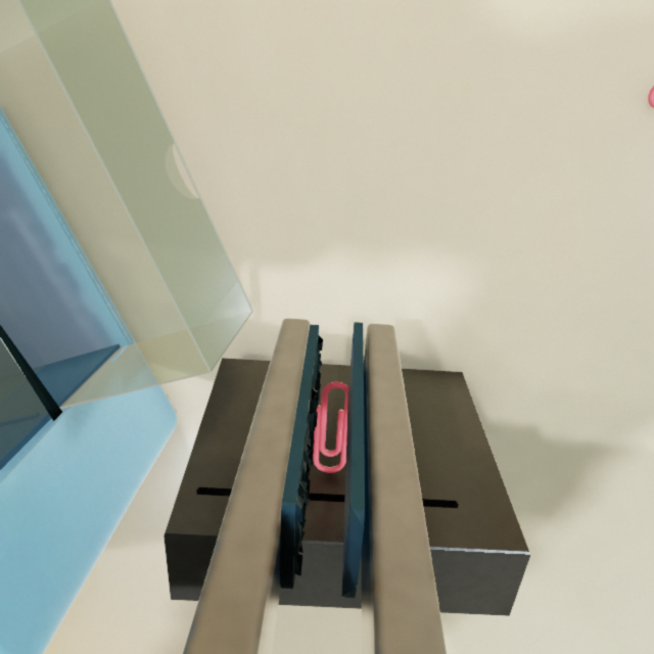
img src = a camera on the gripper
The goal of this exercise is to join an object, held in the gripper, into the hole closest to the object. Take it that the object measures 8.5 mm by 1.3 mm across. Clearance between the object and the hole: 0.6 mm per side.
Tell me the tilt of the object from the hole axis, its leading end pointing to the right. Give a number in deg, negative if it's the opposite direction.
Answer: 1
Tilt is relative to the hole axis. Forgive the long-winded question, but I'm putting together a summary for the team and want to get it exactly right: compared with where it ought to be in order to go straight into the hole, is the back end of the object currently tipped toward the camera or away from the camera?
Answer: Toward
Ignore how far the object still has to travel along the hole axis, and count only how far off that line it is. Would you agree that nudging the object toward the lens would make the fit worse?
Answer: No
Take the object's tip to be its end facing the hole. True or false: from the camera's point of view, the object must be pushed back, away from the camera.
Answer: False
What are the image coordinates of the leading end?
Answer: [328, 472]
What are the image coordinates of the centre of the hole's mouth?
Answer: [328, 497]
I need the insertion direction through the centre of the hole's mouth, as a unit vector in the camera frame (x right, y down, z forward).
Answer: [-0.06, 0.88, 0.48]
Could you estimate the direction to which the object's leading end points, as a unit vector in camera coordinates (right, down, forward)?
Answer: [-0.04, 0.84, 0.54]
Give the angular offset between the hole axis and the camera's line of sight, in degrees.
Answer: 45 degrees
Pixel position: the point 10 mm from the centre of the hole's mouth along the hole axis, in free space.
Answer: [330, 466]
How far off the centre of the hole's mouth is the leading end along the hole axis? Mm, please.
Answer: 0.7 mm
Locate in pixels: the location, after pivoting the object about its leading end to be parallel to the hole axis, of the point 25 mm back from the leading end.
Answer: [335, 392]
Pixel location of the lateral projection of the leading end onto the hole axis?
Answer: [328, 495]
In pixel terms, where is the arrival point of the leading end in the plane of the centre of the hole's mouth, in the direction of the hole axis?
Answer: [328, 474]
